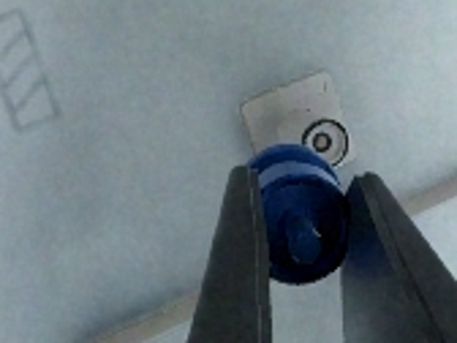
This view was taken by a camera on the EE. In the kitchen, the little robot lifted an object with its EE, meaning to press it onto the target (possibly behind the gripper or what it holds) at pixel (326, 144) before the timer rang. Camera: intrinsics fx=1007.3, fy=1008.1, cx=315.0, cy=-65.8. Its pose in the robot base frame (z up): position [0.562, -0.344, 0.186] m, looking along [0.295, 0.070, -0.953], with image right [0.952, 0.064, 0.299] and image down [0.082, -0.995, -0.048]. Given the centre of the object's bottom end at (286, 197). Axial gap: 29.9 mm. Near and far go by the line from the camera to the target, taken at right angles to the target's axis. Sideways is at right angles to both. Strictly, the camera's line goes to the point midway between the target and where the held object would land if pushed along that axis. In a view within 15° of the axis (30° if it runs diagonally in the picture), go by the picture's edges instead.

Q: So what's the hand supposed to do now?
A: Swing the object's tail end 8° toward the top of the picture and 7° further from the camera, pivoting on its leading end. Move the object 10 mm toward the top of the picture and 12 mm further from the camera. Then slide it straight on.
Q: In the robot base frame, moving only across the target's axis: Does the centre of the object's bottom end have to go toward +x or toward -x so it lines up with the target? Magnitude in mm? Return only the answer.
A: +x, 15 mm
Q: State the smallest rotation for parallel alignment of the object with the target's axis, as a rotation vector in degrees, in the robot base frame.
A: [-4, 10, 0]
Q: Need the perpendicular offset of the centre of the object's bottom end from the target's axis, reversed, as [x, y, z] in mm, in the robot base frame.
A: [15.1, 2.9, 0.0]
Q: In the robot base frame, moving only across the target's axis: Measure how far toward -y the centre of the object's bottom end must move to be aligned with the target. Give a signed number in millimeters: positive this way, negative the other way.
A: -3
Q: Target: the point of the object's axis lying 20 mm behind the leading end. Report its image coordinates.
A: (304, 242)
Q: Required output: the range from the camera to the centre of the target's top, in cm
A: 17.2 cm
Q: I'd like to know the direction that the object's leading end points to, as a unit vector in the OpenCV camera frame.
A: [-0.13, 0.00, 0.99]
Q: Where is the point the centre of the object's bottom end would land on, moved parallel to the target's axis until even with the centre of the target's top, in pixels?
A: (236, 160)
